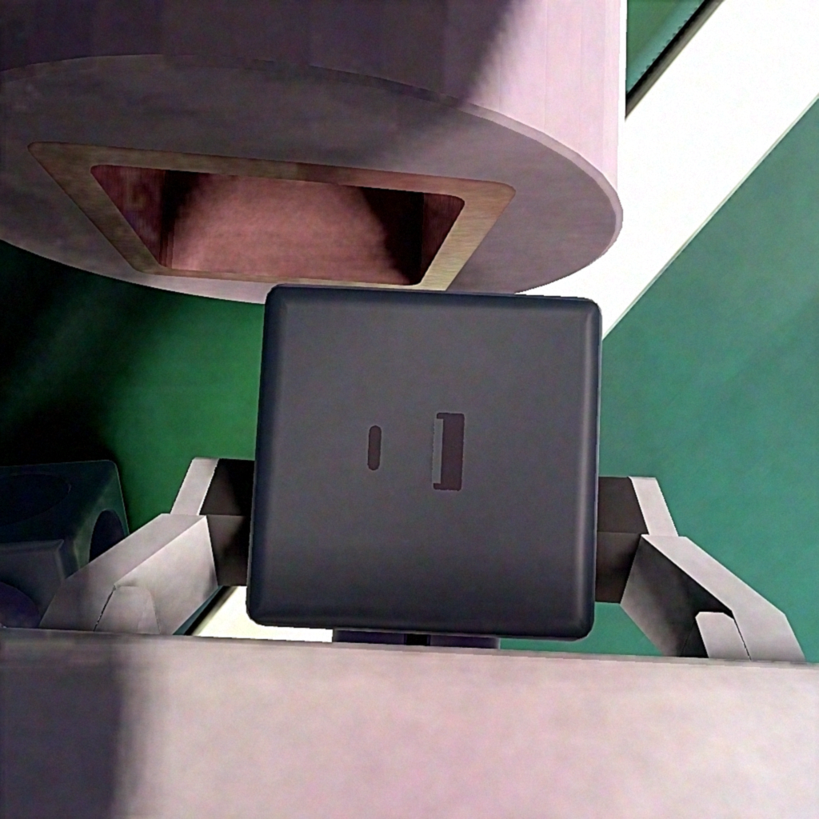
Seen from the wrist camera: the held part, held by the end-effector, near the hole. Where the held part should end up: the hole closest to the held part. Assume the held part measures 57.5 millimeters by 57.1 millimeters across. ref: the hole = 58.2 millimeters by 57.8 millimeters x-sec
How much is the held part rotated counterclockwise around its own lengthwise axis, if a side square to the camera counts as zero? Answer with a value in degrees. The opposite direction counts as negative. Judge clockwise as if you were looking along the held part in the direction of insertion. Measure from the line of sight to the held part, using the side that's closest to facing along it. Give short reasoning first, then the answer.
Across its leading end, its midline runs from (296, 310) to (565, 323)
Square to the camera, that would run from (297, 311) to (565, 322)
So it's rolled about 1° clockwise
So: -1
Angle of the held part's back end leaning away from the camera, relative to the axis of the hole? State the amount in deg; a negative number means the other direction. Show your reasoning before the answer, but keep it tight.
If it were straight, the held part would be seen about 78° from end-on
It's seen about 78° from end-on
Its back end leans 78 - 78 = 0°
So: 0
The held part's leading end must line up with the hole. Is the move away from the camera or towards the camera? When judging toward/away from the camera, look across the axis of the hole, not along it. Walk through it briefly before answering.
Leading end at (430, 316), hole at (288, 238)
Gap along the axis ≈ 11.6 mm
Pushed straight in, it lands at (432, 260)
Its miss has a component of 13.5 px away from the camera
Scale that way ≈ 1.5 px/mm
Offset = 13.5 / 1.5 = 9.0 mm
So: Towards
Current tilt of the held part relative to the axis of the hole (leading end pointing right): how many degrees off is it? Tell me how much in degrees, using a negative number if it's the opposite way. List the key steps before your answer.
Leading end at (430, 316)
50 mm back along its center line: (419, 566)
If it were straight, that would be at (421, 566)
The difference has a component of 1.8 px left
At about 5.05 px/mm, that's 1.8 / 5.05 = 0.4 mm
Its back end leans asin(0.4 / 50) = 0° that way
So: 0
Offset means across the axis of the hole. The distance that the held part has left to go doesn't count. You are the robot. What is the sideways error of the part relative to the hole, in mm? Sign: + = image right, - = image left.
+28.5 mm
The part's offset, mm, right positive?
28.5 mm
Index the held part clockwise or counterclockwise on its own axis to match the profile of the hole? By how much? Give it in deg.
Clockwise, 8 deg
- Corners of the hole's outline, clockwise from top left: (82, 161), (469, 195), (418, 286), (162, 268)
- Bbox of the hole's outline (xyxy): [82, 161, 469, 286]
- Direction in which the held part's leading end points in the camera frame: [0.05, -1.00, 0.08]
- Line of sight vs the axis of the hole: 73 deg
